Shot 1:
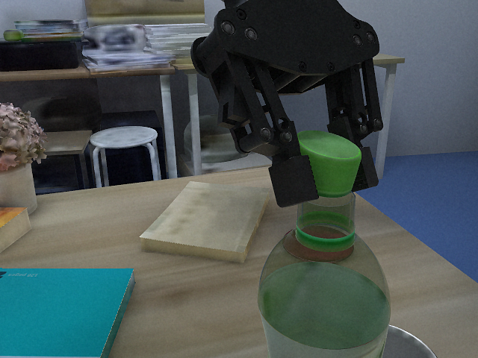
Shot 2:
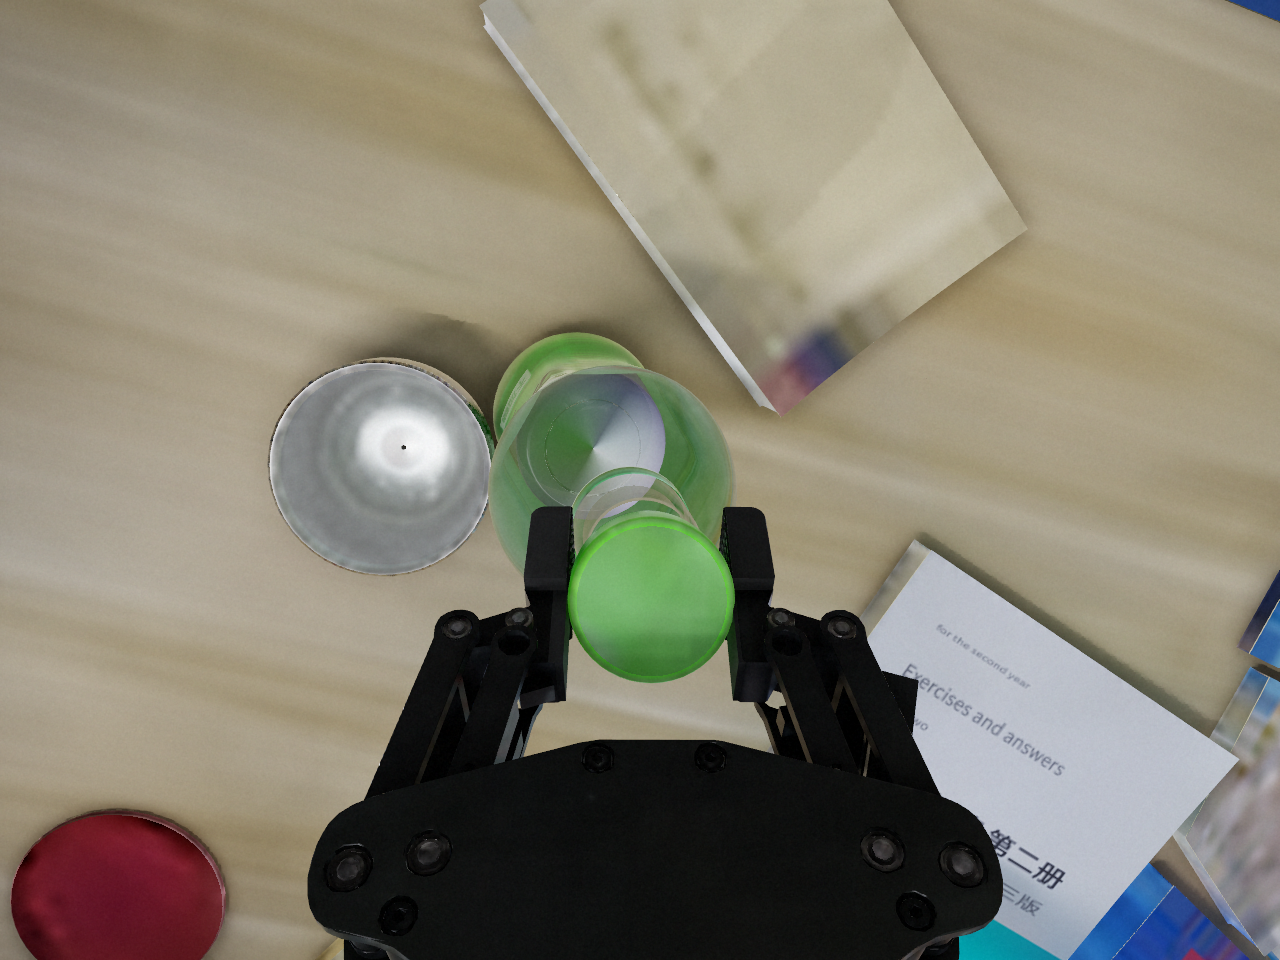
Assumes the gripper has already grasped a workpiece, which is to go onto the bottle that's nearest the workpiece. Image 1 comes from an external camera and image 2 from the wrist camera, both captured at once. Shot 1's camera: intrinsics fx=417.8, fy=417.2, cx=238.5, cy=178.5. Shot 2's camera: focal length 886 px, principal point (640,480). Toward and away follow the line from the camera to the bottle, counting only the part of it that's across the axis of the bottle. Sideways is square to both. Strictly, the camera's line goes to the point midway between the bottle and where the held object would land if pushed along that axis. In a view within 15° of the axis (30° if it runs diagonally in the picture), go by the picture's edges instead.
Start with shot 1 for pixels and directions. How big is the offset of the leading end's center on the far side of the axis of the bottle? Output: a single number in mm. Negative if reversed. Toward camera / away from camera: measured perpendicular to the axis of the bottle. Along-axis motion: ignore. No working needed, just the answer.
3.5
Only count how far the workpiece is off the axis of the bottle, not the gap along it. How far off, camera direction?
3.5 mm too far from the camera.
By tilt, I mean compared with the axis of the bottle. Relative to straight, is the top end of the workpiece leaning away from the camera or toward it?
It leans 4 degrees toward the camera.
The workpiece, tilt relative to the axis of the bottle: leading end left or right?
left
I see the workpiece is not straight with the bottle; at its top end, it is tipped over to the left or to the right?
It is tipped to the right.
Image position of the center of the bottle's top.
(326,194)
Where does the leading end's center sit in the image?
(318,179)
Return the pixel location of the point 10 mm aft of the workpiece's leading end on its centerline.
(324,159)
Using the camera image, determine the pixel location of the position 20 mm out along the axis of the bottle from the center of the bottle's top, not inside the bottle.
(329,152)
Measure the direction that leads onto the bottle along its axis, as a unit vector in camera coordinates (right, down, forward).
[0.01, 0.92, 0.38]
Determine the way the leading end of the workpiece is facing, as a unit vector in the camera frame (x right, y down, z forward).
[-0.18, 0.86, 0.48]
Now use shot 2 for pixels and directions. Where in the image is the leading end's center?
(647,587)
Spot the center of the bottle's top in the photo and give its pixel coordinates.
(641,553)
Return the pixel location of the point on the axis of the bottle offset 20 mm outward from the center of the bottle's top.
(654,584)
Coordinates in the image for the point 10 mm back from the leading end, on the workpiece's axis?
(648,594)
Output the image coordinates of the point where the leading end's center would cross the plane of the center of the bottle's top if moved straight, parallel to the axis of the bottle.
(644,579)
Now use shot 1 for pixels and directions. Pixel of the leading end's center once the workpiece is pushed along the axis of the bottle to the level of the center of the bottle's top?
(317,191)
